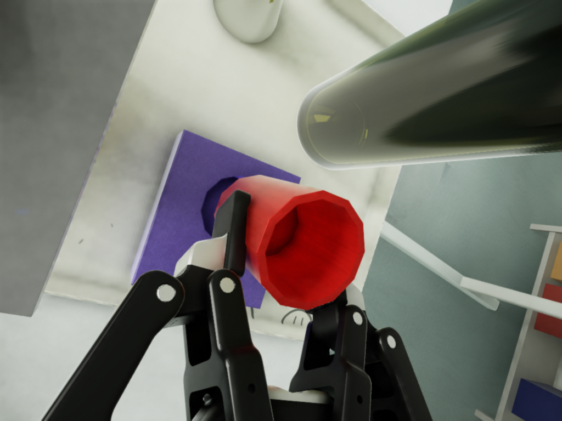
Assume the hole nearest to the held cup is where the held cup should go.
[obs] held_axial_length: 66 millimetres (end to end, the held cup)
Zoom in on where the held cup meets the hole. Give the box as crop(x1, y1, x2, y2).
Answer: crop(150, 90, 370, 310)
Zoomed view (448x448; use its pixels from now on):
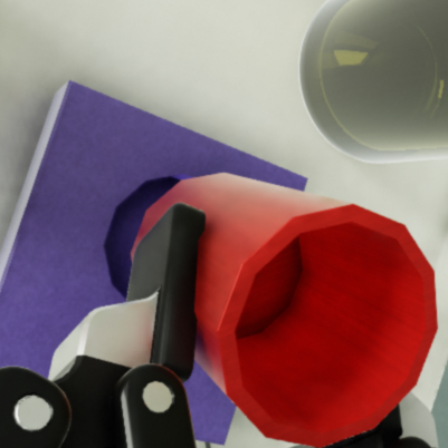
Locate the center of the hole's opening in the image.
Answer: [178, 248]
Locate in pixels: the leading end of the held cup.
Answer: [214, 256]
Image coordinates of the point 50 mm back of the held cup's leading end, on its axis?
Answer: [297, 306]
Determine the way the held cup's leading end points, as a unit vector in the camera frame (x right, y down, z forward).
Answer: [-0.40, -0.18, 0.90]
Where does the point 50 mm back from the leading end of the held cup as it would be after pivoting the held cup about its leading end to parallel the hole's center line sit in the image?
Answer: [303, 279]
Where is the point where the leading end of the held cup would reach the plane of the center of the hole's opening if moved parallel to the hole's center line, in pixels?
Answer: [179, 247]
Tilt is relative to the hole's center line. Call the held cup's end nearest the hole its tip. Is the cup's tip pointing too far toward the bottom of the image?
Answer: No
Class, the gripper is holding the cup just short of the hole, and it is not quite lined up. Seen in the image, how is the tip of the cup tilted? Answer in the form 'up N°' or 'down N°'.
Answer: up 6°
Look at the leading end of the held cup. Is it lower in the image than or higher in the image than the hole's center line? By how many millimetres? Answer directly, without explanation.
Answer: 0 mm
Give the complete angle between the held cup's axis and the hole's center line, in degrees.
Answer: 6 degrees
